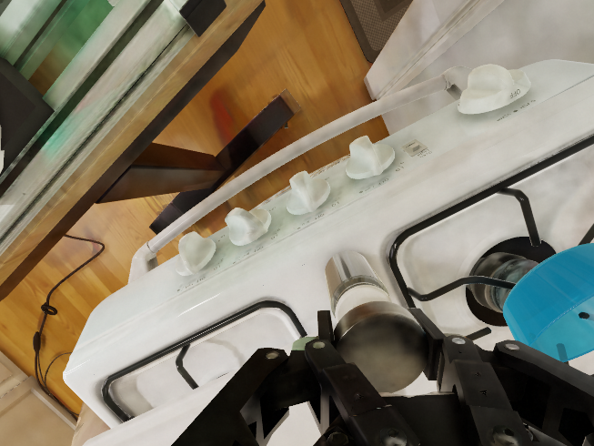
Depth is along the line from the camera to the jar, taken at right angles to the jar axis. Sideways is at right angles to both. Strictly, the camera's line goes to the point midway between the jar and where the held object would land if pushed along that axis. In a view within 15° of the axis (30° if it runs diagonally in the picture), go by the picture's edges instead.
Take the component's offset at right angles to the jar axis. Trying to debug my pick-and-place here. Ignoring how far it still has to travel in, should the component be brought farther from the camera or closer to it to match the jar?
Farther
